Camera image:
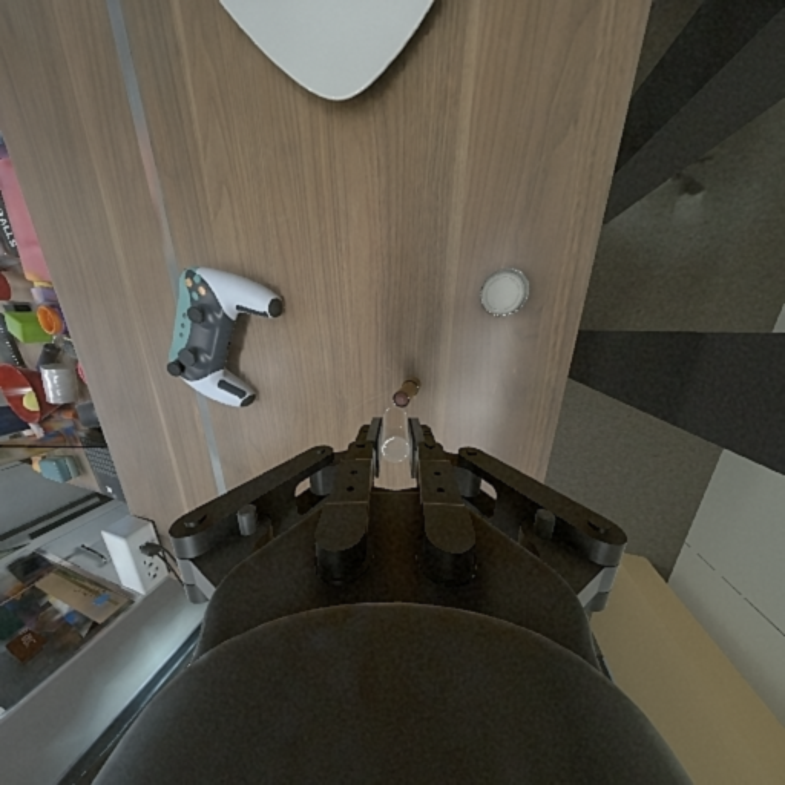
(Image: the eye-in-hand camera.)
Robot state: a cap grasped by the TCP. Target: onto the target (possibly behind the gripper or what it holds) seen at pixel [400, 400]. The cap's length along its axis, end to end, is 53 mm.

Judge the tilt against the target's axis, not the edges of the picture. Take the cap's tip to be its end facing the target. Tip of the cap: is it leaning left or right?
Left.
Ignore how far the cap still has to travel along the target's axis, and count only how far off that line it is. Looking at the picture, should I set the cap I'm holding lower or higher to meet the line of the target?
higher
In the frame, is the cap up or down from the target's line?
It's down from the line in the frame.
